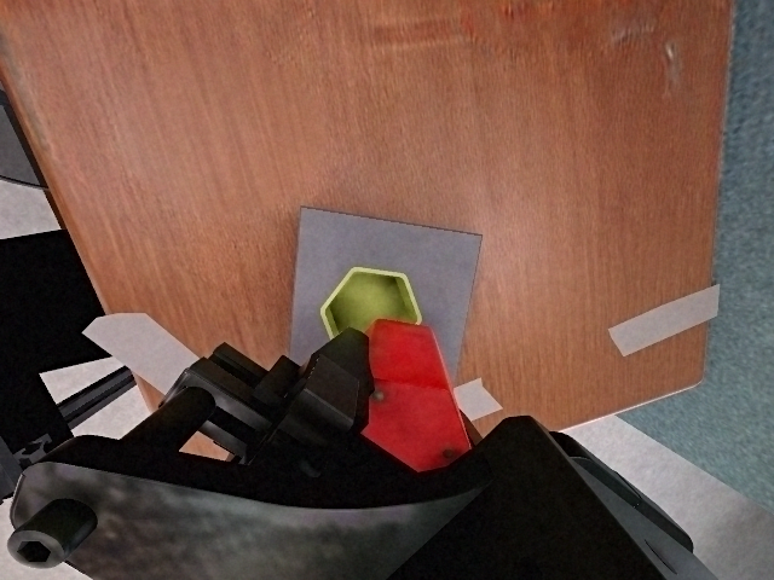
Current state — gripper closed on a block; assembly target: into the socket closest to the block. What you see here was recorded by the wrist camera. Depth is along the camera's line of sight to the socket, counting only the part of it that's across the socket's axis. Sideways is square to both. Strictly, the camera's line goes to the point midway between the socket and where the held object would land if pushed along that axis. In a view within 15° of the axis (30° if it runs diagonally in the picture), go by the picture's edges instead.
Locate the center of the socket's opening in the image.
(371,316)
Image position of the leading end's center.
(394,363)
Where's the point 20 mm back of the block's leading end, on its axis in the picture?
(393,395)
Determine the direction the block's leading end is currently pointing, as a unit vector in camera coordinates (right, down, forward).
[0.04, -0.28, 0.96]
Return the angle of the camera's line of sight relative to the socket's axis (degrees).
17.4°
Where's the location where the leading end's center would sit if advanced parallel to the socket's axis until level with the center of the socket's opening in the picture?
(387,347)
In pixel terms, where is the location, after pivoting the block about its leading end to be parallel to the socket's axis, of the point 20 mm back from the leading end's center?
(406,389)
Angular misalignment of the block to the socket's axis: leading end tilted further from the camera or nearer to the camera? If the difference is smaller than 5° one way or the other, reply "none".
none
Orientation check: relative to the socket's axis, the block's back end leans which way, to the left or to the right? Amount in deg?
left, 14.1°
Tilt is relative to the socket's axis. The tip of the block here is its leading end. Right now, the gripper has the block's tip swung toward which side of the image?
Right
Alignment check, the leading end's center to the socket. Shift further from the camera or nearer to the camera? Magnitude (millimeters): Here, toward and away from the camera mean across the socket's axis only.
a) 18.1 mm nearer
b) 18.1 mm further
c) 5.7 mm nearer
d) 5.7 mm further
a
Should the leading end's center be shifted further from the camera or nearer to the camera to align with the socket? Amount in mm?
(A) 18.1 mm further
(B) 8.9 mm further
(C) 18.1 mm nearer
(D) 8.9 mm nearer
C
